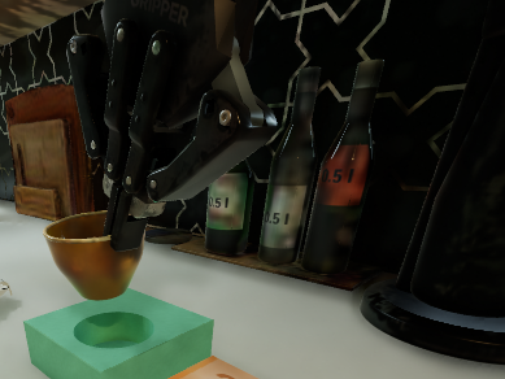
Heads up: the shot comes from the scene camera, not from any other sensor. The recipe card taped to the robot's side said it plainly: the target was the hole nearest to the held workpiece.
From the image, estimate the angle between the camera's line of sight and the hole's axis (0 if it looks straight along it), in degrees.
64 degrees
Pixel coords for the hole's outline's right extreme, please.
x=154, y=325
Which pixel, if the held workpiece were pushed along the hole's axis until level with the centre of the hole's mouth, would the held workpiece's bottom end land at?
x=106, y=330
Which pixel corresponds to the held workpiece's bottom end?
x=104, y=291
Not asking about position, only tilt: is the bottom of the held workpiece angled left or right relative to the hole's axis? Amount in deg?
Right, 4 degrees
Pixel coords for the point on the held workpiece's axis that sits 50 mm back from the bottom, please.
x=94, y=225
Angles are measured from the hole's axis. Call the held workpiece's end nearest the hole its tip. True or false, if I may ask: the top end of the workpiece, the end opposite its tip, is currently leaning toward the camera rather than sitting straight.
True
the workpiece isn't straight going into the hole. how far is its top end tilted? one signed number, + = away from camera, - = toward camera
-3°
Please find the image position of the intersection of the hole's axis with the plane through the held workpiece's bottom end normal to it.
x=111, y=289
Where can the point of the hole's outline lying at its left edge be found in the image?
x=73, y=330
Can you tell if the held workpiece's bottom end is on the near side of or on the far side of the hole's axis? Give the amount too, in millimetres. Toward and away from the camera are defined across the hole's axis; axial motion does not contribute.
Unclear from this view: probably between 6 mm to the near side and 4 mm to the far side. A closer look or another angle would help.
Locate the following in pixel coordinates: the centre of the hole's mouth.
x=114, y=328
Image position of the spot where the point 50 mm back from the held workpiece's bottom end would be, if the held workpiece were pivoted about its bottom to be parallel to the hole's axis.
x=99, y=224
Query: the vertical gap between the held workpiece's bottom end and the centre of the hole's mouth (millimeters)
34 mm
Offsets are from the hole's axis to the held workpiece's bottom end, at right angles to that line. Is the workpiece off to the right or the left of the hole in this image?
The left
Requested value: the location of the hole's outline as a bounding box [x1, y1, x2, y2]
[73, 311, 154, 348]
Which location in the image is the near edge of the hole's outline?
x=115, y=348
